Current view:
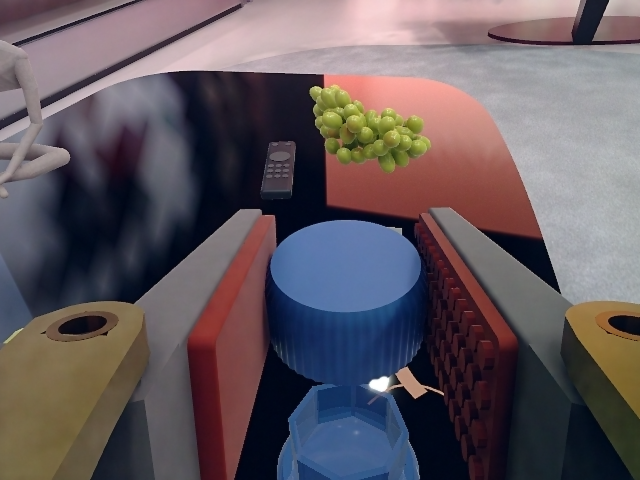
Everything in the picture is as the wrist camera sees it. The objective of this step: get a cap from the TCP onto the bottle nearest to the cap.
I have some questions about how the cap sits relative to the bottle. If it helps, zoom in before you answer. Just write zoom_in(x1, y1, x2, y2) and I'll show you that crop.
zoom_in(210, 180, 510, 480)
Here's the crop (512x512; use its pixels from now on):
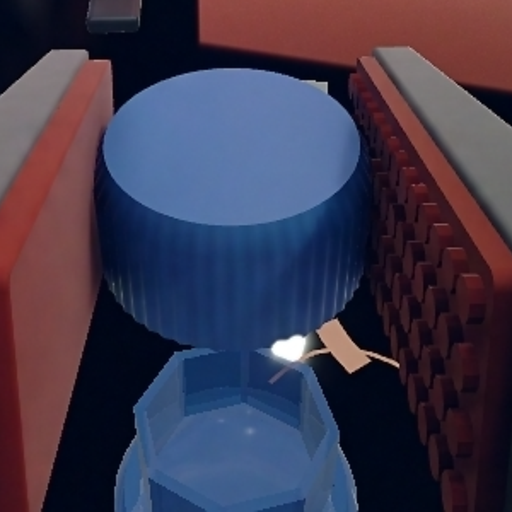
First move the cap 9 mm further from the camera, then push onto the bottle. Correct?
No. That move goes the wrong way. Shift the cap 9 mm nearer to the camera. Then slide it straight on.
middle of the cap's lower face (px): (231, 246)
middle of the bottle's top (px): (234, 419)
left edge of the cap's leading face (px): (102, 246)
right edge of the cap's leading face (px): (363, 247)
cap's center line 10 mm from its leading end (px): (231, 181)
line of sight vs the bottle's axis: 34 degrees
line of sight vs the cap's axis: 46 degrees
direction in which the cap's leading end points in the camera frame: [0.04, 0.82, 0.58]
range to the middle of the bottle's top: 11.4 cm
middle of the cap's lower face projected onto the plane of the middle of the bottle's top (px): (232, 357)
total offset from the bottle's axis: 9 mm
